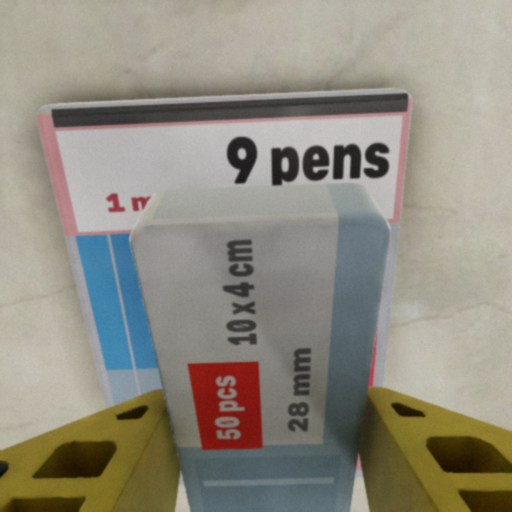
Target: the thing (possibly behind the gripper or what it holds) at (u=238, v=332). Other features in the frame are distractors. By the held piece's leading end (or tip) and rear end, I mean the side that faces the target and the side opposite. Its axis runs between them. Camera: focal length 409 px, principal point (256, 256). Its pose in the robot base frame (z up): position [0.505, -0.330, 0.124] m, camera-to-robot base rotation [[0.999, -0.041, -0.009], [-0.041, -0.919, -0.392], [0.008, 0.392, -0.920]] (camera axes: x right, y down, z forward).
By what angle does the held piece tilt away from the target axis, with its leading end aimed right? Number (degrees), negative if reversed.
0

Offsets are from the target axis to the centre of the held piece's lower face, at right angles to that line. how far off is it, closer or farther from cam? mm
closer, 8.6 mm

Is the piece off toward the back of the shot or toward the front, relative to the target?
Toward the front

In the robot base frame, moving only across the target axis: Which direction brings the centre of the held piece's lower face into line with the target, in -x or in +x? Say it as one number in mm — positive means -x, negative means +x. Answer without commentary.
8.0

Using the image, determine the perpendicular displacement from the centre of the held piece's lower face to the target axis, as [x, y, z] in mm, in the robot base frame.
[-8.0, -8.1, 0.0]

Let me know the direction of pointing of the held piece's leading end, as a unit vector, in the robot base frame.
[0.01, 0.14, -0.99]

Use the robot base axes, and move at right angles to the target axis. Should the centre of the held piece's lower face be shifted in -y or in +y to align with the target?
-y

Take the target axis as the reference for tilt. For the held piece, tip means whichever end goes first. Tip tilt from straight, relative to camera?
8° toward the camera.

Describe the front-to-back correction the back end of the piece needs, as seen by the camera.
Leaning toward the camera
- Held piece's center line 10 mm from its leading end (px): (267, 427)
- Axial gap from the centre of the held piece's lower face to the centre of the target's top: 36.1 mm
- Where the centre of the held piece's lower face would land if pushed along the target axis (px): (262, 309)
